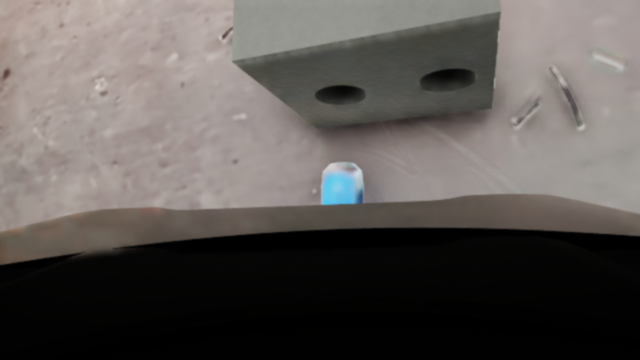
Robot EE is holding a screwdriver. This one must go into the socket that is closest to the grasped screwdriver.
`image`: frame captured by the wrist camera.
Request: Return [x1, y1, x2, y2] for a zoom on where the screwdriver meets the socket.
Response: [230, 30, 390, 190]
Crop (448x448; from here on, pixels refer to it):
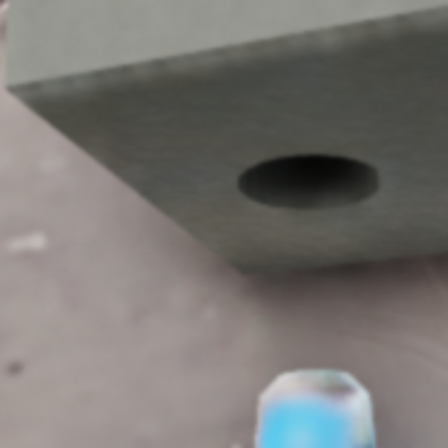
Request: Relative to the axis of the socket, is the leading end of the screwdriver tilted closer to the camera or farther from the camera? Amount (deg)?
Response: 1° closer
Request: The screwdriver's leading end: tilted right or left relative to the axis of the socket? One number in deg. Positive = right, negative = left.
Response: 0
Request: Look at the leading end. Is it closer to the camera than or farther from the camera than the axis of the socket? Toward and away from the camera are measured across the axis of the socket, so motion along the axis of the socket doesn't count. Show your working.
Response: Leading end at [314, 372], socket at [310, 183]
Gap along the axis ≈ 23.9 mm
Pushed straight in, it lands at [312, 190]
Its miss has a component of 6.3 px farther from the camera
Scale that way ≈ 2.93 px/mm
Offset = 6.3 / 2.93 = 2.2 mm
=> Farther
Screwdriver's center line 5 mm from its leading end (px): [314, 412]
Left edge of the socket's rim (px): [237, 185]
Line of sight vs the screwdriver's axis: 79°
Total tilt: 1°
